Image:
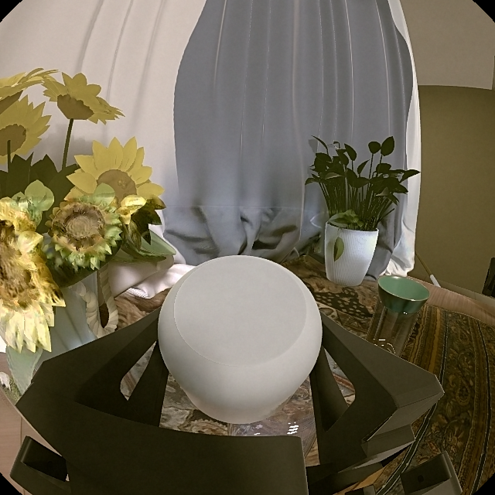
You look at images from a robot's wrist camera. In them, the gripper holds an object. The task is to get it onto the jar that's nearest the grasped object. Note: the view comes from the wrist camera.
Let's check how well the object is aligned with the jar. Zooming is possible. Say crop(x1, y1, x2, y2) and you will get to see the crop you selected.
crop(110, 215, 390, 495)
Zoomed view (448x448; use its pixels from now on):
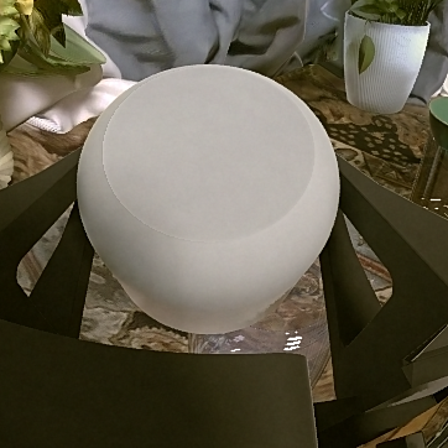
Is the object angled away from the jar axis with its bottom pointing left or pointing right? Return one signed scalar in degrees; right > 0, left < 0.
-3
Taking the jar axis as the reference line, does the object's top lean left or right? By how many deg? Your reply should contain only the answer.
3 degrees right
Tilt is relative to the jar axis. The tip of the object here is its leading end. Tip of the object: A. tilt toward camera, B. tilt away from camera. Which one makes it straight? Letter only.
A
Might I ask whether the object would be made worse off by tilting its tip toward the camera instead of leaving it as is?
No
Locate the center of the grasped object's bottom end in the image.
(207, 241)
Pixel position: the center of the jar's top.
(276, 275)
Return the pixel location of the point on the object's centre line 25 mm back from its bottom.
(207, 215)
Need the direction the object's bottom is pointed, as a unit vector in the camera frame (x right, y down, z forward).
[-0.03, 0.75, 0.66]
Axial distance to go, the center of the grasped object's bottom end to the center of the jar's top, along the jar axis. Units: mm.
18 mm
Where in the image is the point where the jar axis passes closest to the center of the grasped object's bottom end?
(282, 245)
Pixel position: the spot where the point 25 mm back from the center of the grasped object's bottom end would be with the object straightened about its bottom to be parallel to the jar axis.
(209, 190)
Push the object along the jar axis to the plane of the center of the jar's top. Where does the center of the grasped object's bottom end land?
(206, 271)
